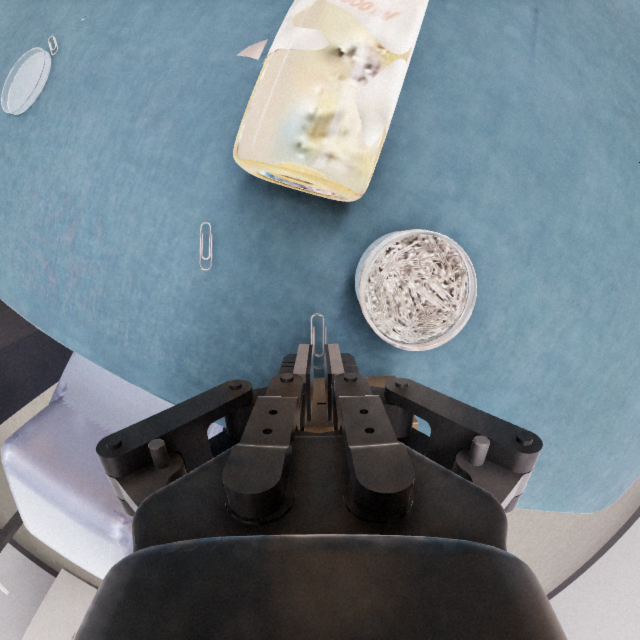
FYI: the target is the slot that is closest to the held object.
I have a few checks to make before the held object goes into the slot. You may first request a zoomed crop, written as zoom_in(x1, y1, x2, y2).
zoom_in(270, 300, 390, 420)
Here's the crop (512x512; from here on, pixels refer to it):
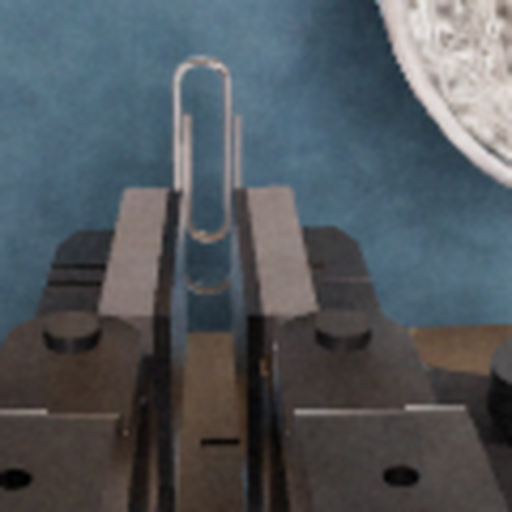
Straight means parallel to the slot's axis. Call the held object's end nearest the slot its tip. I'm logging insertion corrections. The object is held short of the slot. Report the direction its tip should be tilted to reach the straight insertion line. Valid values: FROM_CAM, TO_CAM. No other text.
FROM_CAM
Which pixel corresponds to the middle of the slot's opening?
(231, 441)
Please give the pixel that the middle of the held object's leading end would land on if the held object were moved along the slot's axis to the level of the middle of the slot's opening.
(211, 440)
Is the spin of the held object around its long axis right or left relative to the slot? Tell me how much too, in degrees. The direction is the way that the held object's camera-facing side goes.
Unclear from this view: somewhere between 7.0° left and 24.0° right. A closer look or another angle would help.
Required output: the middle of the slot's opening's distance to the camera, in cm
17.1 cm
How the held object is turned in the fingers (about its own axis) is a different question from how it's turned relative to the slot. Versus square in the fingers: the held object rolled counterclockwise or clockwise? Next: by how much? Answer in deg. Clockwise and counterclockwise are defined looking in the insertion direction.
Unclear from this view: probably between 23.0° clockwise and 8.0° counterclockwise. A closer look or another angle would help.
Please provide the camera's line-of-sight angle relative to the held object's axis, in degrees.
69.8°
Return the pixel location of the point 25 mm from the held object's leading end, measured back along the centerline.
(206, 87)
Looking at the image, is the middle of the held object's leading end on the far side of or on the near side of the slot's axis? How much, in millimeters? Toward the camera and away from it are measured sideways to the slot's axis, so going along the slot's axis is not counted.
0 mm
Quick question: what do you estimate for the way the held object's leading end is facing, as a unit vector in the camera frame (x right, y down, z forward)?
[0.01, 0.98, 0.20]
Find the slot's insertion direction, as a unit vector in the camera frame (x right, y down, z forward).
[0.01, 0.96, 0.28]
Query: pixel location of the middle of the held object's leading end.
(208, 293)
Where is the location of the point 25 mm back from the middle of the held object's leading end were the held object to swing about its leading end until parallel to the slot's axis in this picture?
(205, 91)
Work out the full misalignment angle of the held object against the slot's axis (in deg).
4.9°
